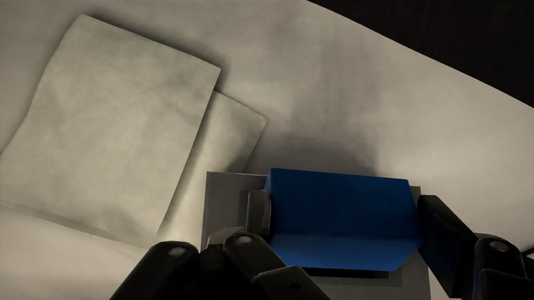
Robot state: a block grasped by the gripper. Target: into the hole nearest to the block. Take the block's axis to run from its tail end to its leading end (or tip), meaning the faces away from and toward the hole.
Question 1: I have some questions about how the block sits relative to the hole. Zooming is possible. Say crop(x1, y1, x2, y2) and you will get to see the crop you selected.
crop(200, 60, 440, 300)
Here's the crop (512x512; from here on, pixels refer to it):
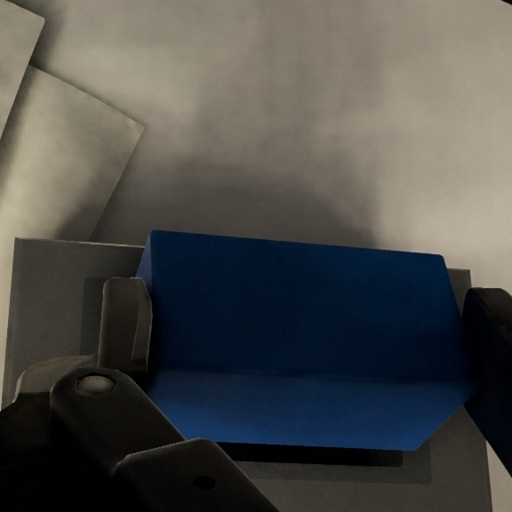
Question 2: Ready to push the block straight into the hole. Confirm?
Not yet. Tilt the block's tail end 18 deg toward the bottom of the picture and 10 deg toward the viewer, pivoting on its leading end. Then push it straight in.
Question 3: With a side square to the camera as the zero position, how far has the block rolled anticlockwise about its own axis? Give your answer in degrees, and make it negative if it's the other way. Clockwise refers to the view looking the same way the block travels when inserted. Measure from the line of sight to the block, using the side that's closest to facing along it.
35
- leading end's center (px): (266, 378)
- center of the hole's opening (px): (257, 380)
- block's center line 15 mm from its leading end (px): (289, 342)
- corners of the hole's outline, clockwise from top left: (112, 293), (393, 311), (403, 467), (105, 456)
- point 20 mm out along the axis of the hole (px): (286, 367)
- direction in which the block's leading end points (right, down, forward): [-0.19, 0.62, 0.76]
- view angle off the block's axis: 33 deg
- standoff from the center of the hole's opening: 6.6 mm
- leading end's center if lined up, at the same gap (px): (266, 376)
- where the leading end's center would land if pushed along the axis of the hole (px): (257, 382)
